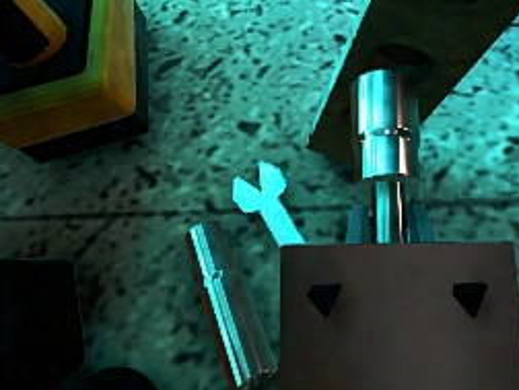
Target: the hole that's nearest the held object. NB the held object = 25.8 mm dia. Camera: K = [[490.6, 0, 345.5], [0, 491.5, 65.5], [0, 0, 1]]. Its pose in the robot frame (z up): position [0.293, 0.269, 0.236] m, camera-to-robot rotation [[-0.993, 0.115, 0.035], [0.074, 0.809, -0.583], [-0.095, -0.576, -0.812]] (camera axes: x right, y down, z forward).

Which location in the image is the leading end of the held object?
(383,87)

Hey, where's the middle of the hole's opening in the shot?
(401,65)

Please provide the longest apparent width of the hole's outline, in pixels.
69 px

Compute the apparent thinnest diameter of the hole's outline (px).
39 px

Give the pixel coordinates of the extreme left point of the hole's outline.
(367,57)

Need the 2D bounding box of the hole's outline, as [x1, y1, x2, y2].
[367, 43, 435, 84]

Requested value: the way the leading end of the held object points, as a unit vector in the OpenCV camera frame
[0.00, -0.82, 0.58]

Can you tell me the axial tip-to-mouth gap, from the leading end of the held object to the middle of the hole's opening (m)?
0.0108 m

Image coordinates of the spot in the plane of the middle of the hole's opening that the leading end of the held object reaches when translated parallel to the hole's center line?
(388,65)

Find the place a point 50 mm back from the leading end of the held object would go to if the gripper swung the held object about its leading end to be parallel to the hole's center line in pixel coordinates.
(355,206)

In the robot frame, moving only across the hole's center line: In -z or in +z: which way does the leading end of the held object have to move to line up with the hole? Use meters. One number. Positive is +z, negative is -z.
+0.0016

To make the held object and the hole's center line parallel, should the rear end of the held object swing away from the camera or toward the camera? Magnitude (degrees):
away, 2 degrees

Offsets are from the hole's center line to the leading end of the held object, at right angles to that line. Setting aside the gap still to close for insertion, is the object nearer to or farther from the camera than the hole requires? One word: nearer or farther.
farther

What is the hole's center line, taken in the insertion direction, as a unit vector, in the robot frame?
[-0.31, -0.95, 0.00]

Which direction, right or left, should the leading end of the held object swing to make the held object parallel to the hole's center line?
right

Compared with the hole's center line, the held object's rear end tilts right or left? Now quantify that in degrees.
right, 14 degrees

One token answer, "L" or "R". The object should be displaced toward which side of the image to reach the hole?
R

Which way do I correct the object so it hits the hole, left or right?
right

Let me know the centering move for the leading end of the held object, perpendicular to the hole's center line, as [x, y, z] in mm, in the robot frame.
[-5.2, 1.7, 1.6]

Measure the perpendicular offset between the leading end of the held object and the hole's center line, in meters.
0.0057 m
